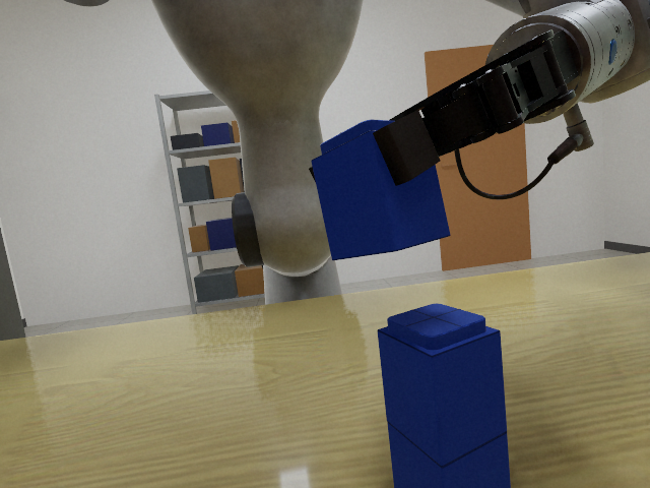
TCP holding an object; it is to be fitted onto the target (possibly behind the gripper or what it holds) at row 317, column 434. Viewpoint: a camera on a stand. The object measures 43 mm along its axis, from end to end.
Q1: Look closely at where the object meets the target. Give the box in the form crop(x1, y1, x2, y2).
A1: crop(230, 108, 610, 488)
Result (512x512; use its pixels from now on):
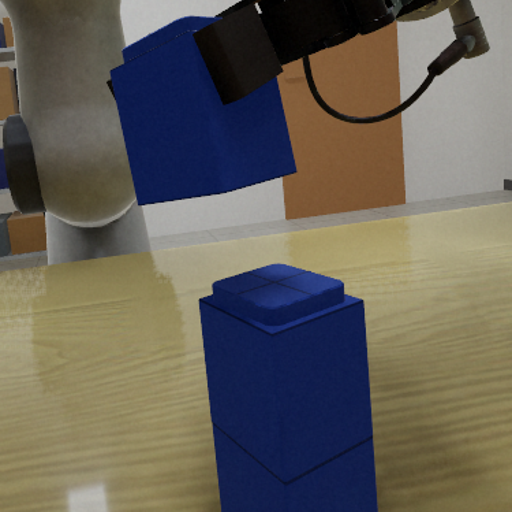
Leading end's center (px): (216,189)
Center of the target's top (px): (274,282)
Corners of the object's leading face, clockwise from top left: (136,206), (210,186), (298,172), (224,193)
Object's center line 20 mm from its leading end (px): (201,117)
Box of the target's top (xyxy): [206, 260, 350, 309]
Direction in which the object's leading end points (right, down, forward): [0.21, 0.98, 0.01]
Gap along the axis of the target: 26.9 mm
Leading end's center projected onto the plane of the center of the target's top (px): (225,283)
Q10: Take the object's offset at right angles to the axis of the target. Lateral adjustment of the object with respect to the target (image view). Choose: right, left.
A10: Right
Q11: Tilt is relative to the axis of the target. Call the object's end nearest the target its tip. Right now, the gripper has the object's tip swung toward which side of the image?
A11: Right
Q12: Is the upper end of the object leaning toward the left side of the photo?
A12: Yes
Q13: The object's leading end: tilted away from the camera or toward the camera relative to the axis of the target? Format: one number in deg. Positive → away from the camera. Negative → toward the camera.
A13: -6
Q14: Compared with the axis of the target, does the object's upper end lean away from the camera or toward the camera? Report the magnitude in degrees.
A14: Away, 6°
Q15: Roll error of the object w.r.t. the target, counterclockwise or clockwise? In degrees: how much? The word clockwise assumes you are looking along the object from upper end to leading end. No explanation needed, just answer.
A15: Counterclockwise, 15°
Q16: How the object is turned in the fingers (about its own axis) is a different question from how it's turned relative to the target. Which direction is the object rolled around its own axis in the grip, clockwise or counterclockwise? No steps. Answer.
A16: Counterclockwise
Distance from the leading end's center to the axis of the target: 13.3 mm
